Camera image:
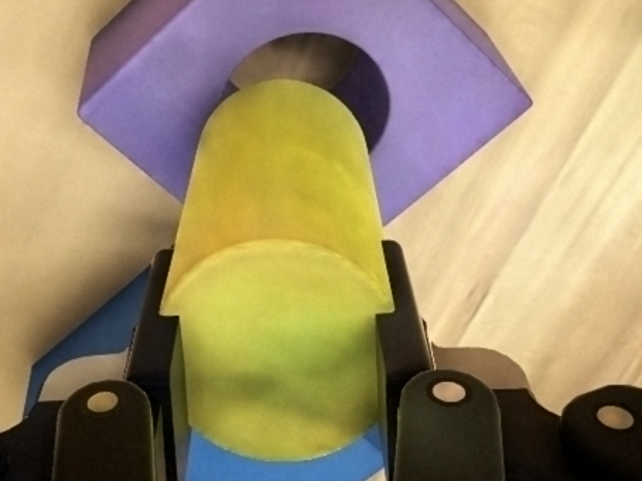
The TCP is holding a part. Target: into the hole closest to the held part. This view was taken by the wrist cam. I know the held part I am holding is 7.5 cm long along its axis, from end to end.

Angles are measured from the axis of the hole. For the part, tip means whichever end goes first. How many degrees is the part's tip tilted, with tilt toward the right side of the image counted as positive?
4.1°

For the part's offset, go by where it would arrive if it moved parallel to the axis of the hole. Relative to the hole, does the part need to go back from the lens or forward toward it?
Forward toward the lens, 7.1 mm.

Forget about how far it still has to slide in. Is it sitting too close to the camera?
No

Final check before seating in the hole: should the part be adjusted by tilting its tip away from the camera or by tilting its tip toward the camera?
It should be adjusted by tilting its tip 9.2° toward the camera.

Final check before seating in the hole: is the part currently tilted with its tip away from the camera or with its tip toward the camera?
It is tilted with its tip 9.2° away from the camera.

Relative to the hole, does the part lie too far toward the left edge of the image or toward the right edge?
It lies too far toward the left edge.

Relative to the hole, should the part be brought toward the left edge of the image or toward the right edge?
It should be brought toward the right edge.

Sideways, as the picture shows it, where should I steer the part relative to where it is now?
Further right
